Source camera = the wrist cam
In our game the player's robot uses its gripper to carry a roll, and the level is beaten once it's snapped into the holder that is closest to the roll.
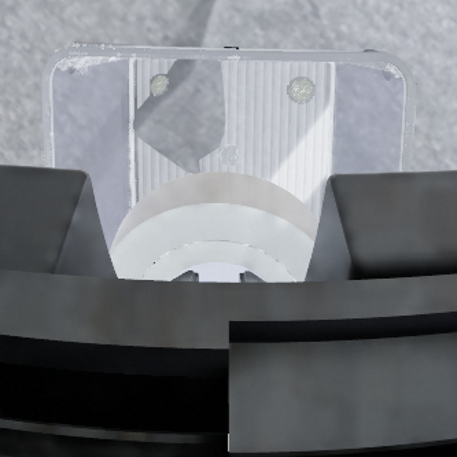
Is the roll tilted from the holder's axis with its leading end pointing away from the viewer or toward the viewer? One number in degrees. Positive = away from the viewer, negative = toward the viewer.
-4
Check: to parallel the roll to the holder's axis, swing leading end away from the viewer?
yes
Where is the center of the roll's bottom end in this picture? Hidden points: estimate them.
[221, 271]
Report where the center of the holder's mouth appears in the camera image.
[225, 230]
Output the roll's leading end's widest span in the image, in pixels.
221 px
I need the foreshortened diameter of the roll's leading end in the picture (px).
185 px
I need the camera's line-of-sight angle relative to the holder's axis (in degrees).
23 degrees
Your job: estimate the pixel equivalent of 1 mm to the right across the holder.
3.7
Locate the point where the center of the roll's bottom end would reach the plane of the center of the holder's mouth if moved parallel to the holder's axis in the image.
[224, 232]
